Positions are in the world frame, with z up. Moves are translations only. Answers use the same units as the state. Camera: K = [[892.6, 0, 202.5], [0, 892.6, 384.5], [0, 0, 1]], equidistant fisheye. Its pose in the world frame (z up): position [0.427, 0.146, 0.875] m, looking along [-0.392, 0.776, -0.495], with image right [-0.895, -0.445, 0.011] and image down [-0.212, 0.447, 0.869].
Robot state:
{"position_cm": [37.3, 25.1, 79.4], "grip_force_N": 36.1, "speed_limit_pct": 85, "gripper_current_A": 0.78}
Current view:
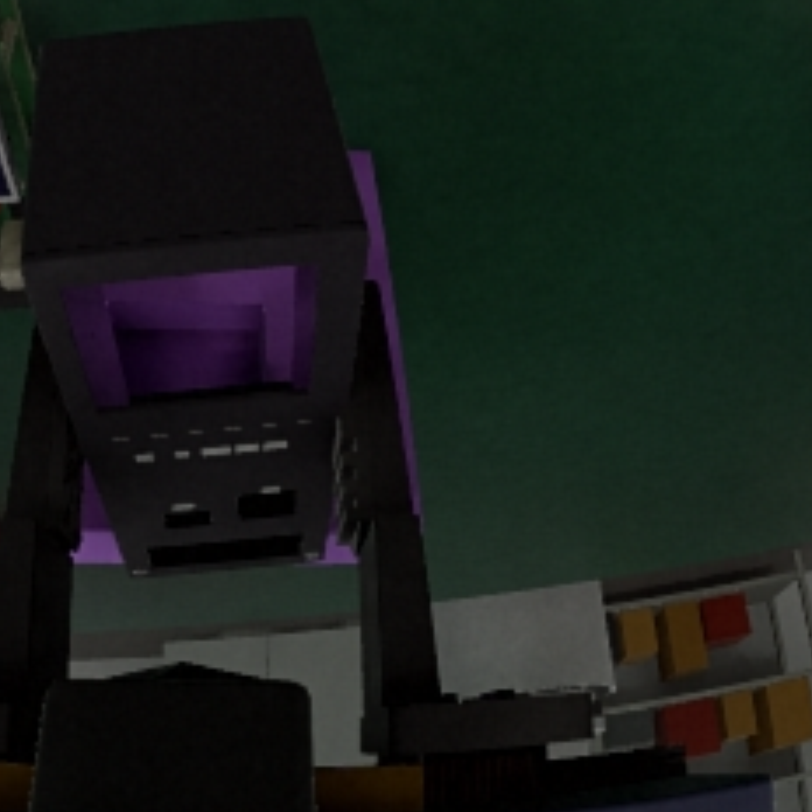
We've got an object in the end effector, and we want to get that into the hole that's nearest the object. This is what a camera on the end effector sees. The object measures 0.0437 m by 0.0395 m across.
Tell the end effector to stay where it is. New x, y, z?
[37.3, 25.1, 79.4]
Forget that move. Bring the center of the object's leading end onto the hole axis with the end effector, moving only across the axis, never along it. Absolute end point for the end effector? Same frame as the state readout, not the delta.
[38.0, 25.4, 76.8]
